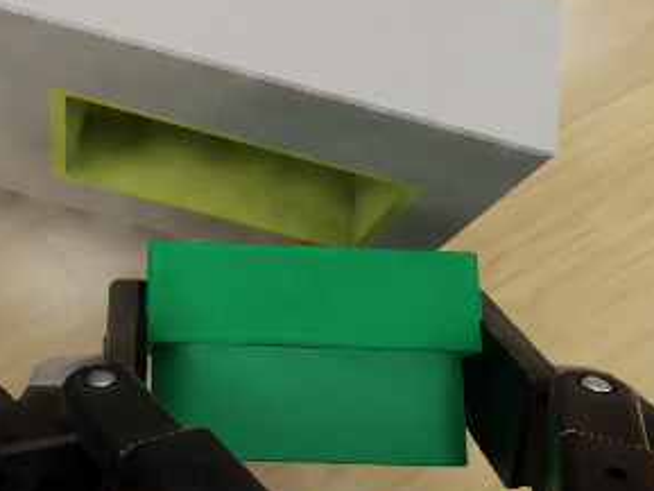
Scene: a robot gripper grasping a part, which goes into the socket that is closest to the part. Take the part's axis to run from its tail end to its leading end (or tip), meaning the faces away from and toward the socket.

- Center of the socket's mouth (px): [220, 180]
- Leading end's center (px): [299, 262]
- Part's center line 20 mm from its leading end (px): [300, 360]
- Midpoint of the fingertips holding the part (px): [292, 319]
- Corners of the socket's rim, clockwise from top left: [65, 94], [408, 187], [348, 251], [65, 175]
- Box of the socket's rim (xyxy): [65, 94, 408, 251]
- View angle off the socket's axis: 63.1°
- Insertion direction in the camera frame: [0.23, -0.88, 0.42]
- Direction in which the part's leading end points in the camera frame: [0.03, -0.96, 0.28]
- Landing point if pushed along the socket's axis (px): [307, 213]
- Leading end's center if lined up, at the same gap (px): [209, 229]
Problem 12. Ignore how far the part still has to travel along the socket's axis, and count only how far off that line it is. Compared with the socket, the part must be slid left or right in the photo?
Left
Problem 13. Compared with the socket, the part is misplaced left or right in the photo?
Right
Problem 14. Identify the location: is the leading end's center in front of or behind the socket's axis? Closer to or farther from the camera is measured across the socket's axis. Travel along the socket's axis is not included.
Behind
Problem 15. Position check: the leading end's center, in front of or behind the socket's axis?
Behind
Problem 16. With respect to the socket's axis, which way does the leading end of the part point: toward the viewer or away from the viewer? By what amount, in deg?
9.8° toward
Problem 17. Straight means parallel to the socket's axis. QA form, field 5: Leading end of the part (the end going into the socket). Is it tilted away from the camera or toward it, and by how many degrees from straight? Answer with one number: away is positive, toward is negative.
-9.8°
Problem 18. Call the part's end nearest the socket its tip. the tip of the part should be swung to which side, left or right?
right
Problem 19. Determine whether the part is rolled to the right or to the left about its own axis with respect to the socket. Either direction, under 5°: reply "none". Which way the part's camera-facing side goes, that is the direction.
none
